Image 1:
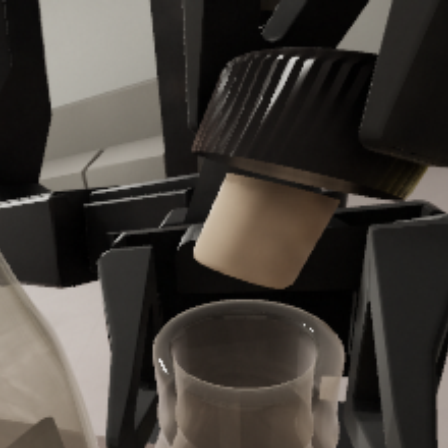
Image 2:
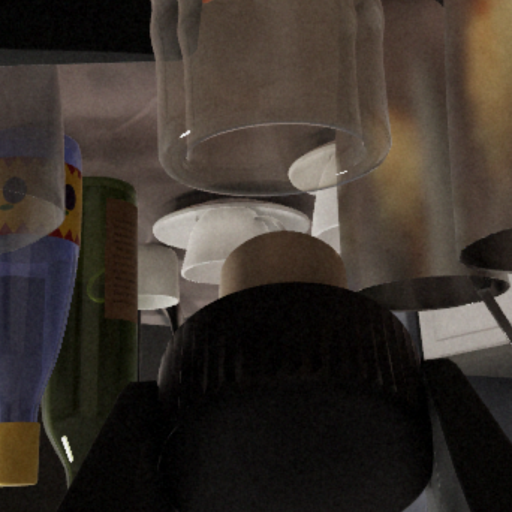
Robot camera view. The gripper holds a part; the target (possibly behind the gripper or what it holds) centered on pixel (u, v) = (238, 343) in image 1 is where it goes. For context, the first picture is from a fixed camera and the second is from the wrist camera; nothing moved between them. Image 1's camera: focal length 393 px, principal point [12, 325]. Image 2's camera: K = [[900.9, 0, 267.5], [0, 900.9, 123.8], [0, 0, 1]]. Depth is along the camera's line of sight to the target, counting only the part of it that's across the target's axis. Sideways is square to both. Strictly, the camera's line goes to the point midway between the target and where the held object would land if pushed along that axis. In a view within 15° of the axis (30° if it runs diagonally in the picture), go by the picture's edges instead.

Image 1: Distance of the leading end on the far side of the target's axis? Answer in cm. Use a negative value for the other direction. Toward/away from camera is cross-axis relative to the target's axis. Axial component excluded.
+0.01
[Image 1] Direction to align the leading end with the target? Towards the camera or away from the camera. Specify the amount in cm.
0.01 cm towards
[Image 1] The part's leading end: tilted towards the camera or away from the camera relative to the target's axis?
Towards
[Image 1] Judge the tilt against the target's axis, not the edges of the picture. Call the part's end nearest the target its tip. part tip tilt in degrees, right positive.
-25
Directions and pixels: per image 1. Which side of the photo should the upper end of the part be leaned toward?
The left.
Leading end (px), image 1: [238, 271]
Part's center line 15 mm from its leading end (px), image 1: [286, 176]
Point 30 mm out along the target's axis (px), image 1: [236, 180]
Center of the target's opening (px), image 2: [275, 159]
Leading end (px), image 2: [282, 273]
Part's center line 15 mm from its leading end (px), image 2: [289, 371]
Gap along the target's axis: 1.49 cm
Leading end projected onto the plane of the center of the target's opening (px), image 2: [275, 159]
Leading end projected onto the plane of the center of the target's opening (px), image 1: [238, 342]
